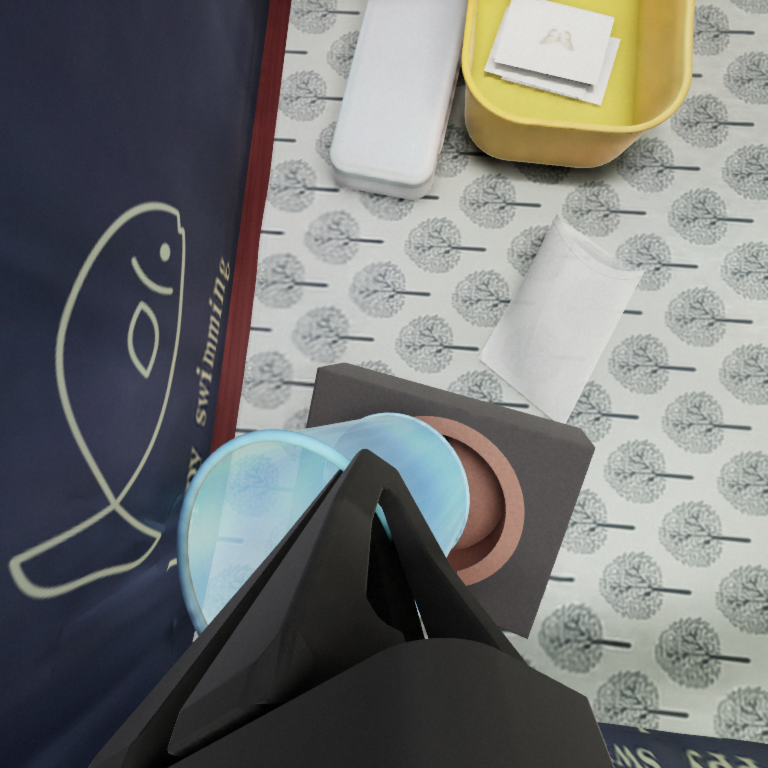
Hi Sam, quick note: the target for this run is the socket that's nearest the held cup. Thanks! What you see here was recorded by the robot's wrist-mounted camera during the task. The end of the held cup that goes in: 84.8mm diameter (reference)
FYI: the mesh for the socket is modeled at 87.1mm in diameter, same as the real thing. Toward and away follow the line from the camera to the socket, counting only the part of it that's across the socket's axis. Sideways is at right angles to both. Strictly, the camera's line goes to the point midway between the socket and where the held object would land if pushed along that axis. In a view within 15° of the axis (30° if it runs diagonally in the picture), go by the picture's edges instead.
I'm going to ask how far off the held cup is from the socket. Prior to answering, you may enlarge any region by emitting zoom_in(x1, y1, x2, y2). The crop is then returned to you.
zoom_in(260, 310, 660, 710)
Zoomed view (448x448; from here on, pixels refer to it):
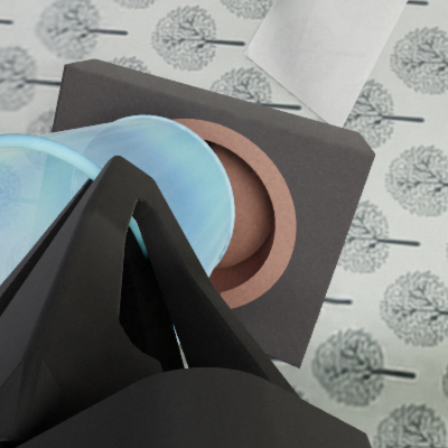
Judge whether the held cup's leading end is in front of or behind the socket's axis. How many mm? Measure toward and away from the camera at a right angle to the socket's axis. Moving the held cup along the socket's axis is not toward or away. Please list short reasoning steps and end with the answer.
Leading end at [147, 201], socket at [189, 217]
Gap along the axis ≈ 24.1 mm
Pushed straight in, it lands at [160, 184]
Its miss has a component of 11.8 px toward the viewer
Scale that way ≈ 1.71 px/mm
Offset = 11.8 / 1.71 = 6.9 mm
Answer: 6.9 mm in front
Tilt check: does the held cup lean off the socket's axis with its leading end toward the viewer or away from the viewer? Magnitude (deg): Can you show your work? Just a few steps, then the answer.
Leading end at [147, 201]
10 mm back along its center line: [139, 207]
If it were straight, that would be at [141, 209]
The difference has a component of 1.0 px toward the viewer
At about 1.93 px/mm, that's 1.0 / 1.93 = 0.5 mm
Its back end leans asin(0.5 / 10) = 3° that way, so its leading end points away from the viewer
Answer: 3° away
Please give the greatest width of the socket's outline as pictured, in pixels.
169
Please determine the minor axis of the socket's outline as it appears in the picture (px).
148
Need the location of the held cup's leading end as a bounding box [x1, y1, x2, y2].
[72, 114, 235, 289]
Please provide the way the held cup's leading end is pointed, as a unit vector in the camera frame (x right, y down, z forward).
[0.39, -0.02, 0.92]
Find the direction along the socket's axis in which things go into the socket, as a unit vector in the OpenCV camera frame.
[0.30, -0.13, 0.94]
